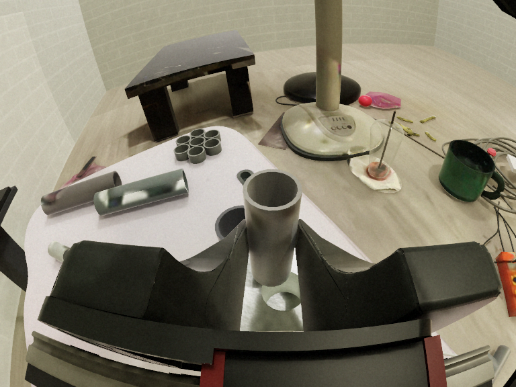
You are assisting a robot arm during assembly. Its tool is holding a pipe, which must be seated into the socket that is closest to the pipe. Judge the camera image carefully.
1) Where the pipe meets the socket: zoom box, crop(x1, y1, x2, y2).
crop(130, 157, 360, 387)
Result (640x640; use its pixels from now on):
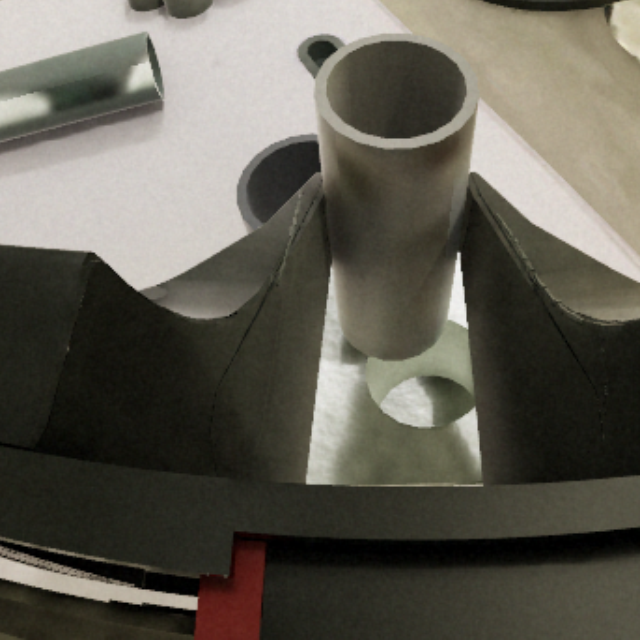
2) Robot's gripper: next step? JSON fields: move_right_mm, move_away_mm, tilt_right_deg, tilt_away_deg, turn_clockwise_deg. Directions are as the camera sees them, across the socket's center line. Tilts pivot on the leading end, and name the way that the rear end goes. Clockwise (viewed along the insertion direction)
{"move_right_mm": 7.3, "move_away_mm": -14.6, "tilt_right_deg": -3, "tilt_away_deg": 1, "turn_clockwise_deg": 0}
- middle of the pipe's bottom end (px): (392, 311)
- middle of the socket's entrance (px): (427, 370)
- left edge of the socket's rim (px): (365, 374)
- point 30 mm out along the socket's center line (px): (425, 309)
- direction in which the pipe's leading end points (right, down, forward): [0.03, 0.70, 0.71]
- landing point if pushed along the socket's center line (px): (393, 319)
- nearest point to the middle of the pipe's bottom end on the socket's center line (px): (427, 362)
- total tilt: 4 degrees
